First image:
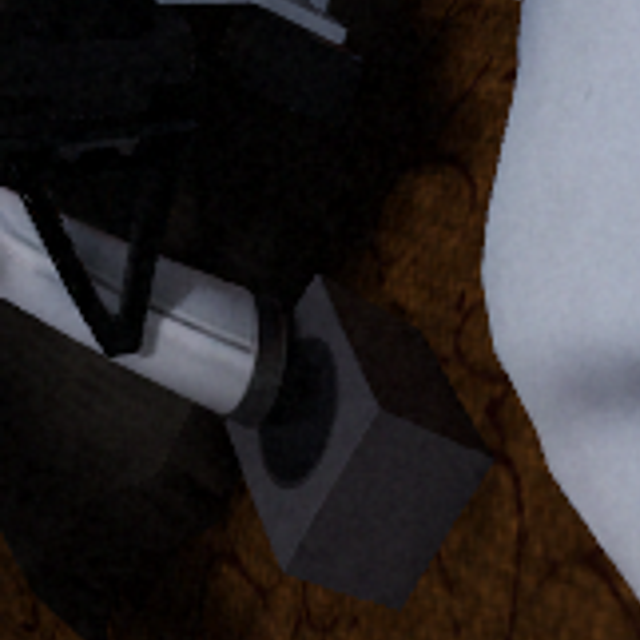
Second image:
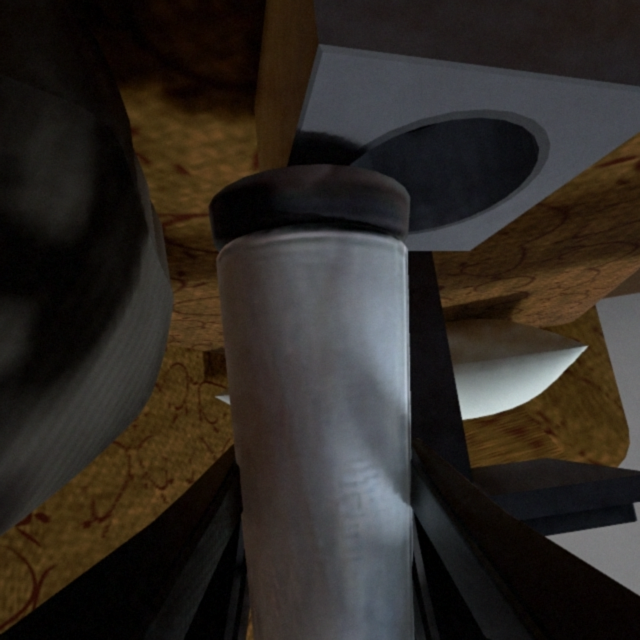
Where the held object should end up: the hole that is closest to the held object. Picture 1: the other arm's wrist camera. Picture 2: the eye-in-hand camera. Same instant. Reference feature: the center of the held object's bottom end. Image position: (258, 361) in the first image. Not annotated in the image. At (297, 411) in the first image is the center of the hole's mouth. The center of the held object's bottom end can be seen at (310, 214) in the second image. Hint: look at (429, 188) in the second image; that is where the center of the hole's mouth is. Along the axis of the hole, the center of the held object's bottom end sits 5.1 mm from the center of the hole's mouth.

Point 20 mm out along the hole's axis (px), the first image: (251, 389)
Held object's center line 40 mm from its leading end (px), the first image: (165, 321)
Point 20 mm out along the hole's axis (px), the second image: (443, 264)
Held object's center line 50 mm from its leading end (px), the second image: (323, 430)
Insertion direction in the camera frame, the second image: [-0.10, -0.97, 0.23]
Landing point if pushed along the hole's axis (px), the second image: (308, 195)
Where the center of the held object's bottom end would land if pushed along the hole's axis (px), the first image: (269, 367)
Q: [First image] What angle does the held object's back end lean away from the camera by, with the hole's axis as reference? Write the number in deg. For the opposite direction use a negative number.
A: 3
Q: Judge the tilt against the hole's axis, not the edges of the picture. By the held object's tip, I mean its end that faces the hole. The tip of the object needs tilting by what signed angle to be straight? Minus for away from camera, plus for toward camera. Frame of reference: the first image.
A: -3°
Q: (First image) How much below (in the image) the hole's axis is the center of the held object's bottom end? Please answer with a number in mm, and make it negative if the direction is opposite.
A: -10
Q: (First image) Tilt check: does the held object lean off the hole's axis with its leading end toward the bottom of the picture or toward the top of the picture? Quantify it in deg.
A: Up, 4 degrees
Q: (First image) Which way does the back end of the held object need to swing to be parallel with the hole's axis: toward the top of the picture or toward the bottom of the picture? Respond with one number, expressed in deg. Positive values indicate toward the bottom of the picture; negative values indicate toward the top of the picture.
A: -4
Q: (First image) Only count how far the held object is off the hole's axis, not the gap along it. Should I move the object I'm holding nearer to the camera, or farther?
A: I should move it nearer.
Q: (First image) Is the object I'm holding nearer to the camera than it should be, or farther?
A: It's farther than it should be.
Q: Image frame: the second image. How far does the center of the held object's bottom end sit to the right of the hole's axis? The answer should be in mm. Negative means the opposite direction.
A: -29
